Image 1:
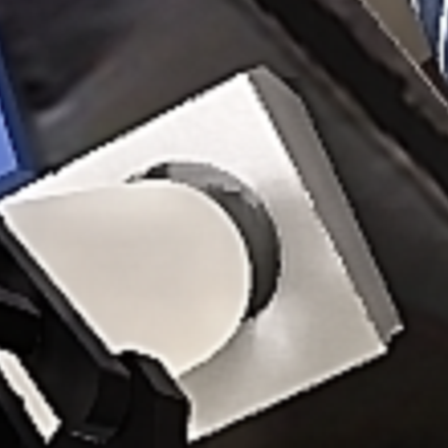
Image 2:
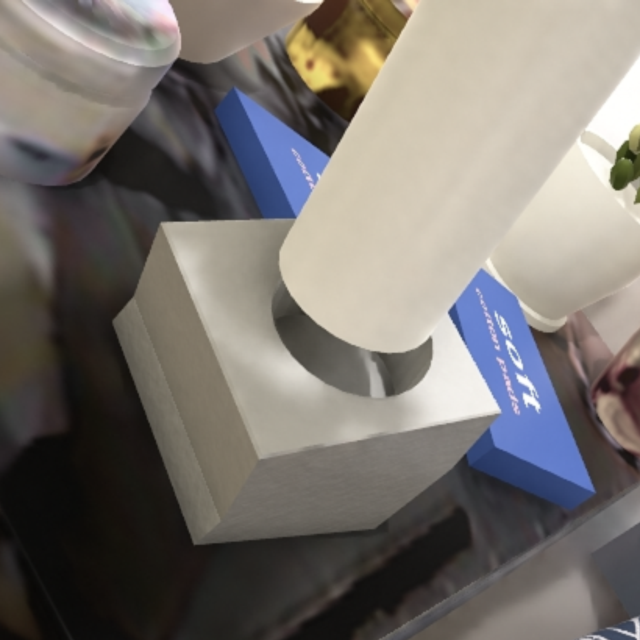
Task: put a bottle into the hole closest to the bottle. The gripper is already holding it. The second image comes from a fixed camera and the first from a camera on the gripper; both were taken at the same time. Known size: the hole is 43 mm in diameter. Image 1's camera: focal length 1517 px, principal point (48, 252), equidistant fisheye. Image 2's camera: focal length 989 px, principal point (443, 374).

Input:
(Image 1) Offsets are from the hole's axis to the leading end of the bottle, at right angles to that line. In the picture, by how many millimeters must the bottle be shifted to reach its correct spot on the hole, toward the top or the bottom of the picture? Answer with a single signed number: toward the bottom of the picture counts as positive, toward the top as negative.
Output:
-2.9 mm
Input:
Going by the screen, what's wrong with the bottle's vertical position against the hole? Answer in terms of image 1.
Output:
It's low
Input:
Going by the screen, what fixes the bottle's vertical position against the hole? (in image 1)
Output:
Bring it higher
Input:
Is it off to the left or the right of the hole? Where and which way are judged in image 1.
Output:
left
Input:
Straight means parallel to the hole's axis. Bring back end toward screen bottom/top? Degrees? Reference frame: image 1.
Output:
Toward screen bottom, 3.4°
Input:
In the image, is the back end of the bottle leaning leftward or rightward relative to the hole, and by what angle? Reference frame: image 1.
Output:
Leftward, 5.5°
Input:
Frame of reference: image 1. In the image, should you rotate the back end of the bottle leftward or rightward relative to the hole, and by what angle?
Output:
Rightward, 5.5°
